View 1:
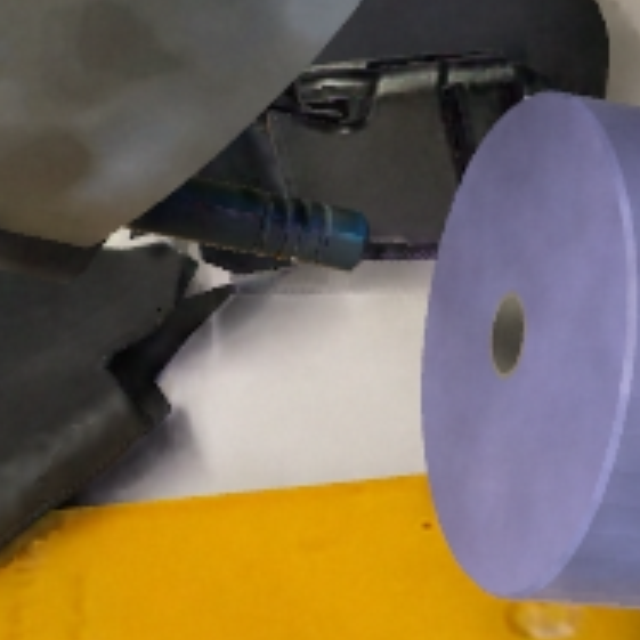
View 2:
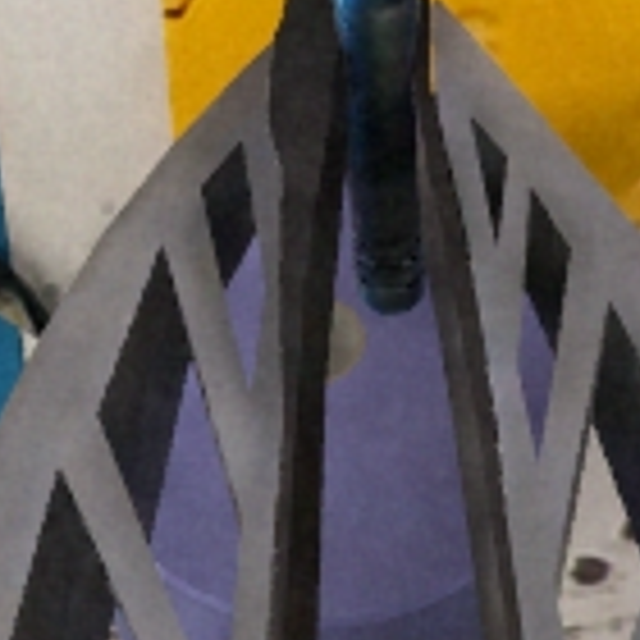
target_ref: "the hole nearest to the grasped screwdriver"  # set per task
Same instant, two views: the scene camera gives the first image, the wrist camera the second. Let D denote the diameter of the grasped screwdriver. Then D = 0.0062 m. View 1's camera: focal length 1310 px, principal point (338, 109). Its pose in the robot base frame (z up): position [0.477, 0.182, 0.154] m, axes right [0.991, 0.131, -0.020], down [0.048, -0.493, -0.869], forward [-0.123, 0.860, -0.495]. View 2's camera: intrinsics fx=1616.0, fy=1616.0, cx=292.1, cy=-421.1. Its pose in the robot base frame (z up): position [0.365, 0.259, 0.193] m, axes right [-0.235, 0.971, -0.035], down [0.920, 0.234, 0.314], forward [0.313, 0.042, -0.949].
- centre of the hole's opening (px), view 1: (507, 334)
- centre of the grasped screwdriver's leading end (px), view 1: (358, 242)
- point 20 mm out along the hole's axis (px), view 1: (313, 309)
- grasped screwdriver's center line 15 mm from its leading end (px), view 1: (214, 212)
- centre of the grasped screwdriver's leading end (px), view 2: (391, 283)
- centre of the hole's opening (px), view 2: (319, 339)
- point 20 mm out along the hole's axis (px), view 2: (310, 213)
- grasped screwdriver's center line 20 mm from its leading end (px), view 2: (384, 157)
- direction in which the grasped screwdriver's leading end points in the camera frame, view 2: [0.07, 0.77, 0.63]
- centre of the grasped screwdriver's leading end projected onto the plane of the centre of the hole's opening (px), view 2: (393, 378)
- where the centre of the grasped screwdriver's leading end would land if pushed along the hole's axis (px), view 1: (501, 262)
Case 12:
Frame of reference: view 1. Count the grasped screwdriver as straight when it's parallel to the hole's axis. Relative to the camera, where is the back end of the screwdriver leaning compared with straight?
Toward the camera
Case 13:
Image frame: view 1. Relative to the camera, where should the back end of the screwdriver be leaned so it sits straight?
Away from the camera
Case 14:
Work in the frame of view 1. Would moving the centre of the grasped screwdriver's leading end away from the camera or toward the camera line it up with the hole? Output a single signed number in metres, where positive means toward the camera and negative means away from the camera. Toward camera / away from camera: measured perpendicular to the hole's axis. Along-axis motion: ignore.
0.0036
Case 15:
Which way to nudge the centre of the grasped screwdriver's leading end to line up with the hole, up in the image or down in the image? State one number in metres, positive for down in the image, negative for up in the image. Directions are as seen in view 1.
0.0070
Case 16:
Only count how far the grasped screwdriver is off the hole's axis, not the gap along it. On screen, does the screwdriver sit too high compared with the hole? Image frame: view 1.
Yes
